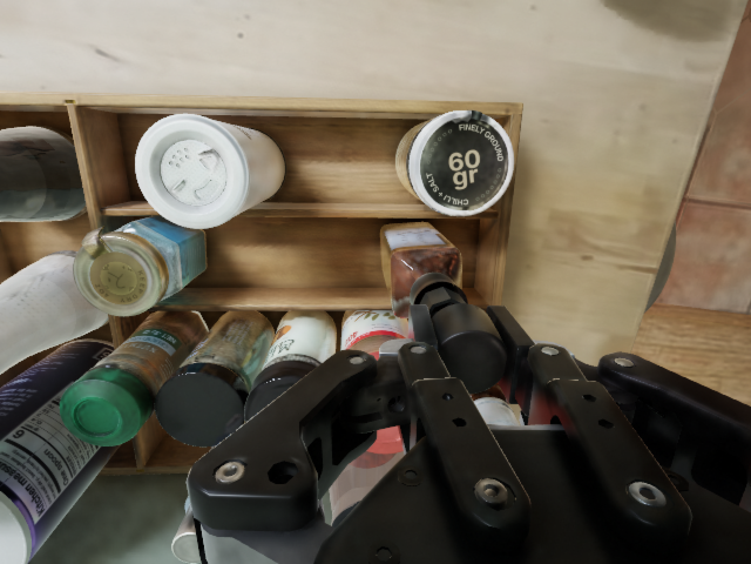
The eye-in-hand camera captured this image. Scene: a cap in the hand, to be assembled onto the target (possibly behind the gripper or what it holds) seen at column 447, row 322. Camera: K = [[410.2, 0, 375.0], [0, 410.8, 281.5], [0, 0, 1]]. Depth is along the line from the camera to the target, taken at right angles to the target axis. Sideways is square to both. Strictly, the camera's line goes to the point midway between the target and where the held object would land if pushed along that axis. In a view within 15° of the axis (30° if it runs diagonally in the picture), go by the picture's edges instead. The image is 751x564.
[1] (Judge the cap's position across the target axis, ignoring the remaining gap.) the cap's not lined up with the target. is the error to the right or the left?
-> to the right
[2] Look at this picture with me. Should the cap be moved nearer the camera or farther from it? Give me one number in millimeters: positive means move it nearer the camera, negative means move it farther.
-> -2 mm
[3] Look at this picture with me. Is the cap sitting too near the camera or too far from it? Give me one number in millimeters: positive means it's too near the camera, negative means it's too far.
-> +2 mm
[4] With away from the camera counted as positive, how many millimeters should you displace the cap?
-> 2 mm
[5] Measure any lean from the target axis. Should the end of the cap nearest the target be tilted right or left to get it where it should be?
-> left
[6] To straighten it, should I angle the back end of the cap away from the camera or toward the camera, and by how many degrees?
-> Toward the camera, 5 degrees
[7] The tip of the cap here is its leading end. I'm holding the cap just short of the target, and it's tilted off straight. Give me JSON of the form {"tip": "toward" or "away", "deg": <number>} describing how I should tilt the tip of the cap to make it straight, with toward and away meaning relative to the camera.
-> {"tip": "away", "deg": 5}
